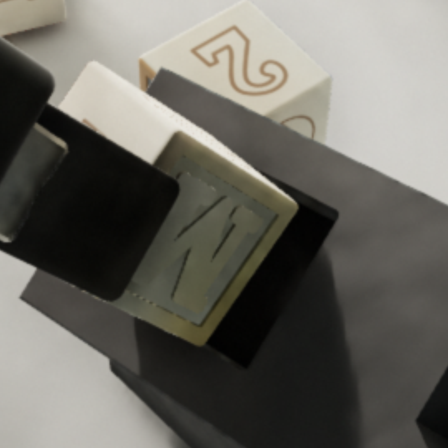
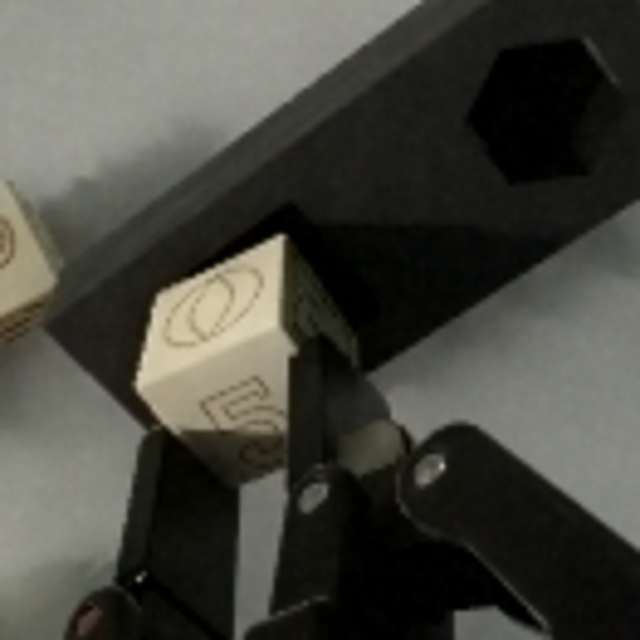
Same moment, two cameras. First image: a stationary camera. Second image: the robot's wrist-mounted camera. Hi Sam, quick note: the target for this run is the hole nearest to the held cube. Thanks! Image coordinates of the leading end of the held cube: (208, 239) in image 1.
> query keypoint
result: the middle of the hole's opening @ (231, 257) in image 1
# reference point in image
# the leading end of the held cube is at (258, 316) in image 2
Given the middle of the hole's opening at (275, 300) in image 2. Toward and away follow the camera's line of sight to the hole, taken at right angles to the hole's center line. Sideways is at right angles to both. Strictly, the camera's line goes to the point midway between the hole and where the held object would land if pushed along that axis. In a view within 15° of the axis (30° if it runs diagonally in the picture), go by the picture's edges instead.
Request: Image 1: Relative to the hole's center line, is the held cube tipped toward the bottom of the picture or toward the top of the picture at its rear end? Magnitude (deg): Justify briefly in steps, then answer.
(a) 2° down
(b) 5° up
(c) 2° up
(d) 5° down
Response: Leading end at (208, 239)
10 mm back along its center line: (168, 217)
If it were straight, that would be at (172, 216)
The difference has a component of 2.5 px toward the bottom of the picture
At about 5.85 px/mm, that's 2.5 / 5.85 = 0.4 mm
Its rear end leans asin(0.4 / 10) = 2° that way, so its leading end points toward the top of the picture
Final answer: a
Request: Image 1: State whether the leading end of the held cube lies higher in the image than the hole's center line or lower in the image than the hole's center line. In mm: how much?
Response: higher, 0.4 mm
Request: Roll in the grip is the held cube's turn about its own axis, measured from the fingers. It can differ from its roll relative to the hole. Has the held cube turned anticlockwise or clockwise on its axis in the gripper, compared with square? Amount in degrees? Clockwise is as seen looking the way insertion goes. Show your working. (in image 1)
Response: Across its leading end, its midline runs from (160, 308) to (256, 170)
Square in the fingers, that would run from (165, 313) to (250, 166)
So it's rolled about 7° clockwise
Final answer: clockwise, 7°
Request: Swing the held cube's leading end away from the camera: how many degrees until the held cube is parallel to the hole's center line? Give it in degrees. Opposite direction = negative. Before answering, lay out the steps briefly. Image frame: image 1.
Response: Leading end at (208, 239)
10 mm back along its center line: (168, 217)
If it were straight, that would be at (172, 216)
The difference has a component of 3.7 px further from the camera
At about 4.14 px/mm, that's 3.7 / 4.14 = 0.9 mm
Its rear end leans asin(0.9 / 10) = 5° that way, so its leading end points nearer to the camera
Final answer: 5
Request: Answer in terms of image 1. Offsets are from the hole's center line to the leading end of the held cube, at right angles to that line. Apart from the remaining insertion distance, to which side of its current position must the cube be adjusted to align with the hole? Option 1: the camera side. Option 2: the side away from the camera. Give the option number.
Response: 1
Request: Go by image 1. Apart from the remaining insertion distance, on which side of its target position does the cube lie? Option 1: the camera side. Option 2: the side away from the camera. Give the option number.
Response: 2
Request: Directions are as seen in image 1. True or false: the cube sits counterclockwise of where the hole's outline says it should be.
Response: False.
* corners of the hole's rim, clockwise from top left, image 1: (219, 149), (341, 212), (244, 372), (128, 299)
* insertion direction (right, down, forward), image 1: [0.44, 0.31, 0.84]
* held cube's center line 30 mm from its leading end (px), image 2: (248, 413)
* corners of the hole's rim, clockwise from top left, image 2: (163, 290), (291, 199), (385, 310), (260, 393)
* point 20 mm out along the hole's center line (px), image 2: (275, 352)
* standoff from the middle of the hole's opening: 3.1 mm
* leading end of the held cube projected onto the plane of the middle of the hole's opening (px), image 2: (258, 309)
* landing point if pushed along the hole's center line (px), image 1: (218, 246)
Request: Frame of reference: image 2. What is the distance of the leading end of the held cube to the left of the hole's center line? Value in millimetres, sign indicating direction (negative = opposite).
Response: 3.5
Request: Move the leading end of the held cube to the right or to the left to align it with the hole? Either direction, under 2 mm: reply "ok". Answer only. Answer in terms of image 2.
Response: right
